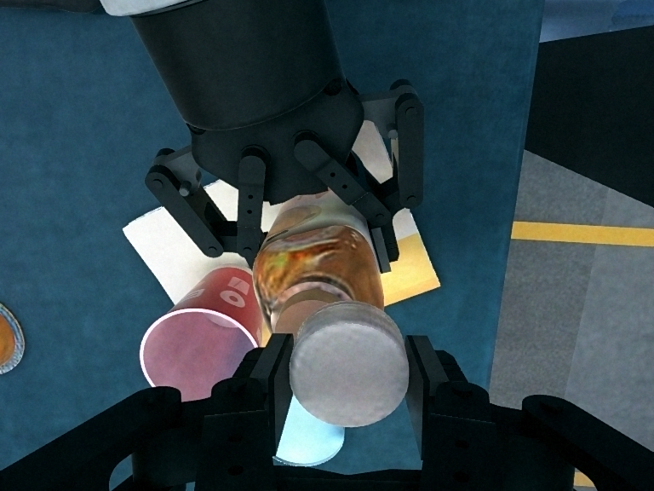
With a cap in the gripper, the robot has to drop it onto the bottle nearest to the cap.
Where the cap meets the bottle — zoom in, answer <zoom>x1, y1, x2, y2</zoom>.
<zoom>200, 201, 490, 491</zoom>
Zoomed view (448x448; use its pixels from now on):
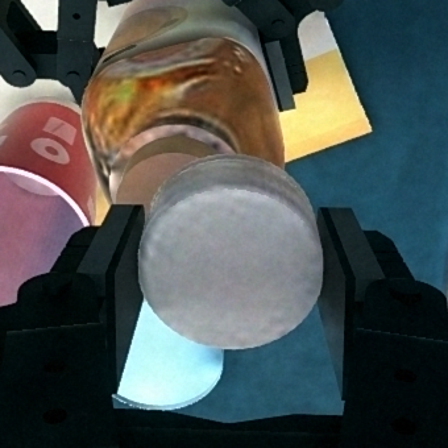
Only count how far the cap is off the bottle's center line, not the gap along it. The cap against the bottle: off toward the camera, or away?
toward the camera
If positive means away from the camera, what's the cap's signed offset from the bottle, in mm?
-10.5 mm
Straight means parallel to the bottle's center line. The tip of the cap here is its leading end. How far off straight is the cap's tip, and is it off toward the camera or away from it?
4°, away from the camera
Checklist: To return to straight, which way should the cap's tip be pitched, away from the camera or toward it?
The tip should be pitched 4° toward the camera.
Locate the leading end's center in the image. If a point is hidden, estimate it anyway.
(230, 231)
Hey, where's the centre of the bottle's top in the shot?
(175, 207)
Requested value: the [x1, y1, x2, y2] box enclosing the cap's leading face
[145, 152, 315, 303]
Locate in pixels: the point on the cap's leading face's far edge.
(223, 303)
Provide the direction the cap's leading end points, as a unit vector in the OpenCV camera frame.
[0.05, -0.29, 0.96]
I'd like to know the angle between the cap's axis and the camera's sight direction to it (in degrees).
30
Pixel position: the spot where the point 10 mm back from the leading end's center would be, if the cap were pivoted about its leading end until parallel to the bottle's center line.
(230, 257)
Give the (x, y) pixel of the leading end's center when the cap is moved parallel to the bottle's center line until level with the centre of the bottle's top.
(230, 177)
